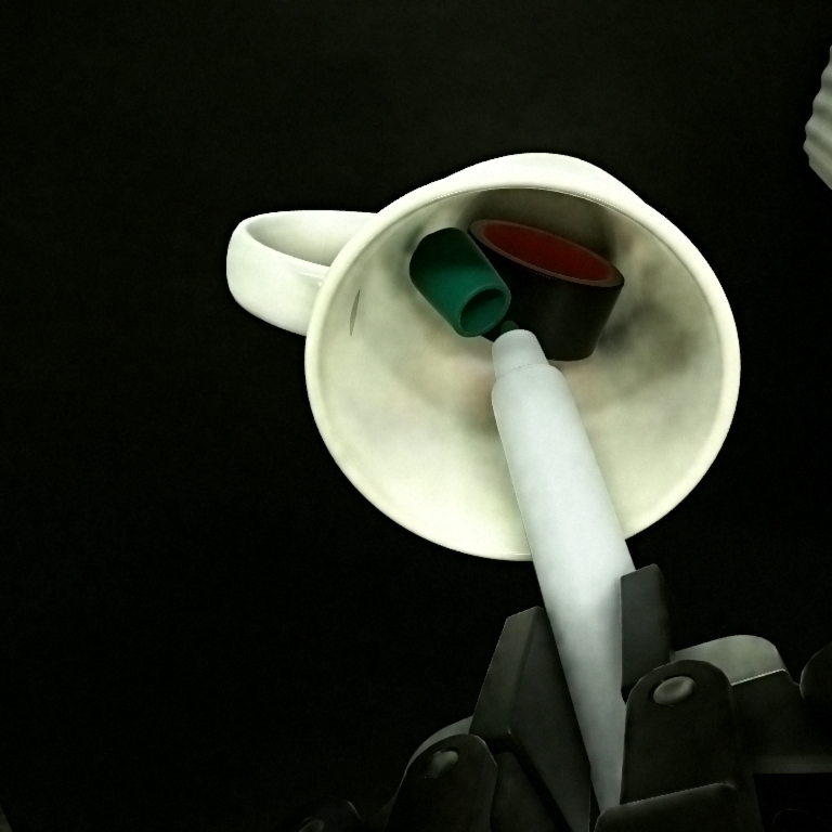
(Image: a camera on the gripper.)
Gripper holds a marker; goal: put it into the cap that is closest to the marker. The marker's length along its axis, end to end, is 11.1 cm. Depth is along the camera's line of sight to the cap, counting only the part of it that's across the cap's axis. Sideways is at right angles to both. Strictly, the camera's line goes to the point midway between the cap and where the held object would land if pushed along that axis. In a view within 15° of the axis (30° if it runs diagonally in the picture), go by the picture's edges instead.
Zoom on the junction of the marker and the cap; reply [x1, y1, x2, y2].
[420, 210, 660, 450]
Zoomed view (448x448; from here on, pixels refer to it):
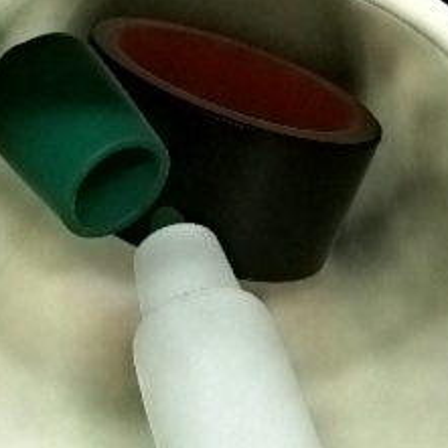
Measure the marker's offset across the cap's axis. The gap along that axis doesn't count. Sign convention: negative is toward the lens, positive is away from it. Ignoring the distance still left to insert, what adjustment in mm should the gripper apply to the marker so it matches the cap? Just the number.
-5.8
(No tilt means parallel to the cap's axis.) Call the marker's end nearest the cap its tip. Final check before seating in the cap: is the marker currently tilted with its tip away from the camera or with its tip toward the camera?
It is tilted with its tip 10° away from the camera.
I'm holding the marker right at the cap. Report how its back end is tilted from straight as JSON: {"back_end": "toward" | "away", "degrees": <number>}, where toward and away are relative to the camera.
{"back_end": "toward", "degrees": 10}
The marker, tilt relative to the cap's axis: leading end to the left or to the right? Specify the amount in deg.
15° right
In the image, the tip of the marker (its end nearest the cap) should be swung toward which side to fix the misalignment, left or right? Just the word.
left
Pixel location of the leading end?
(163, 214)
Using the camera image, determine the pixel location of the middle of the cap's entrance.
(117, 190)
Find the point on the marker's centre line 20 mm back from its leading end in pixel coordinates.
(198, 328)
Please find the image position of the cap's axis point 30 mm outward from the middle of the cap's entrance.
(242, 350)
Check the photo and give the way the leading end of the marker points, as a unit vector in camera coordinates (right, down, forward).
[-0.14, -0.77, 0.62]
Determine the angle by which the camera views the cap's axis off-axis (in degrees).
52
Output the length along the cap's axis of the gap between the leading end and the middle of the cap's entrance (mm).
3.4
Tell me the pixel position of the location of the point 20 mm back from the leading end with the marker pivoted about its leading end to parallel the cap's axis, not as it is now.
(245, 318)
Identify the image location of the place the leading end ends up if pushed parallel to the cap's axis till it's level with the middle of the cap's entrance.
(150, 198)
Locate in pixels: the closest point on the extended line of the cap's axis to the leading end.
(130, 206)
